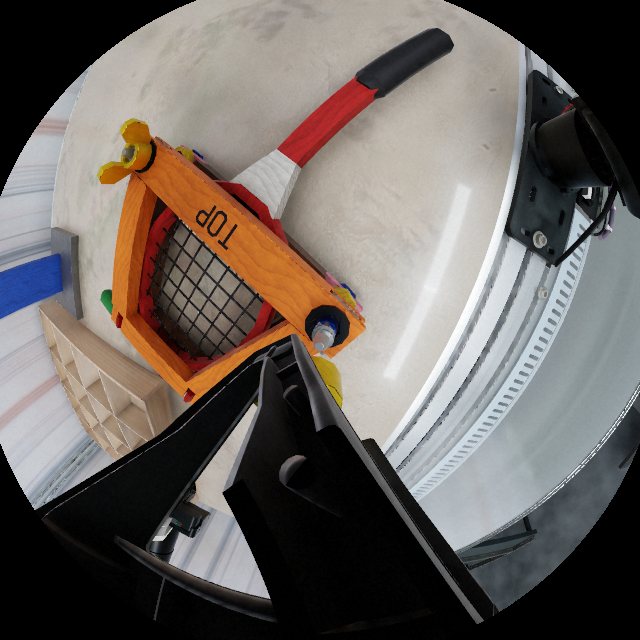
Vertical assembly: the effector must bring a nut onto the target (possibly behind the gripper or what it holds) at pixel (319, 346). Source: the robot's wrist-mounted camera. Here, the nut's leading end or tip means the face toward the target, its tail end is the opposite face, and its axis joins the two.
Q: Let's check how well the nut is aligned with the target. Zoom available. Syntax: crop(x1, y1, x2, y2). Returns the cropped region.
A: crop(270, 320, 370, 420)
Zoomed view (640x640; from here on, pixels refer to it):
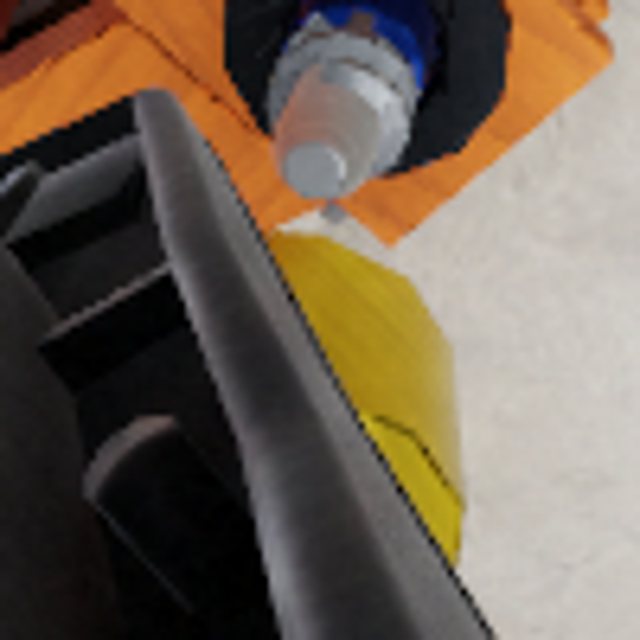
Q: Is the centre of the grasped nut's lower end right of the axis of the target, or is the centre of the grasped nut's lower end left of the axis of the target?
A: right
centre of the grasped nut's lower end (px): (268, 375)
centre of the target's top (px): (314, 172)
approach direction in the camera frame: [0.17, -0.36, 0.92]
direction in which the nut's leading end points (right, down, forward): [0.02, -0.43, 0.90]
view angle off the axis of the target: 29°
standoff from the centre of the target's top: 26.3 mm
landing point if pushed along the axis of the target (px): (338, 176)
